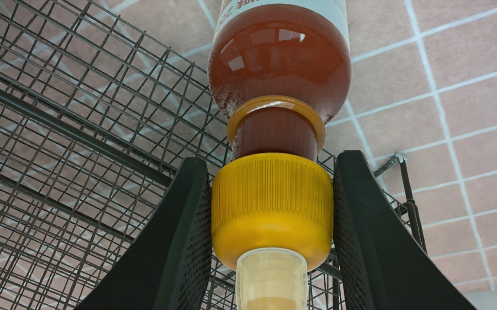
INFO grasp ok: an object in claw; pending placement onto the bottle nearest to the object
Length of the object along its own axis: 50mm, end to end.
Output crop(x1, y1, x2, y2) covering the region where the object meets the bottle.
crop(160, 30, 440, 310)
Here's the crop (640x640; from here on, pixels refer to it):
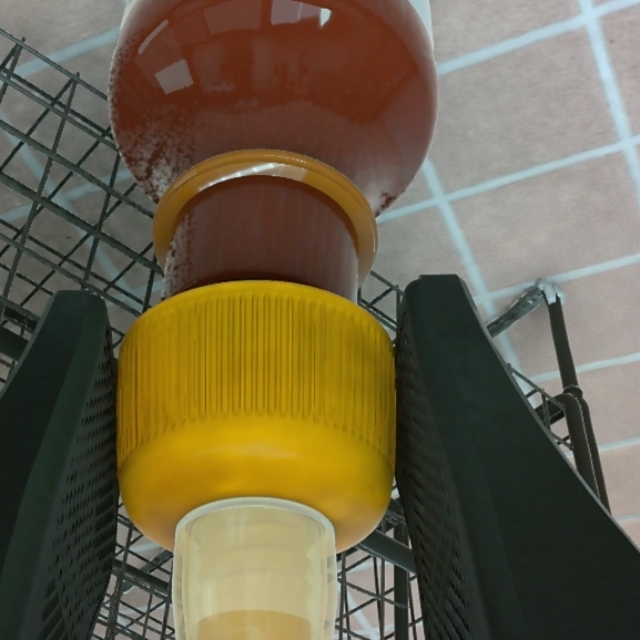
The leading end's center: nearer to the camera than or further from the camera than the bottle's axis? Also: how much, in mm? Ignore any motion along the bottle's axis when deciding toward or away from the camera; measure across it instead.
Nearer, 2.0 mm
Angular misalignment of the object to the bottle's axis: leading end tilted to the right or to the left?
Left
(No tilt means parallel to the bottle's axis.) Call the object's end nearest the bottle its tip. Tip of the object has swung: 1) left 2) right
1
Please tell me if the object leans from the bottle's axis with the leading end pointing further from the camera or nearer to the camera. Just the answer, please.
Nearer
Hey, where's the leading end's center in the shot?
[255, 361]
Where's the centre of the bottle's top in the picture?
[255, 341]
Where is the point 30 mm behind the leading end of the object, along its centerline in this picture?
[257, 606]
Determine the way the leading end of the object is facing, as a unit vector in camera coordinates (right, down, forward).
[0.02, -0.80, 0.60]
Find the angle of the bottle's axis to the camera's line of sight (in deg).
46.9°
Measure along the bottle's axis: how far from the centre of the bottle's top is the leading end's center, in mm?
5.0 mm
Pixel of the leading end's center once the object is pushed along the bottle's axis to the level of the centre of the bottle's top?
[258, 330]
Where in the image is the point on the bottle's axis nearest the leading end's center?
[252, 372]
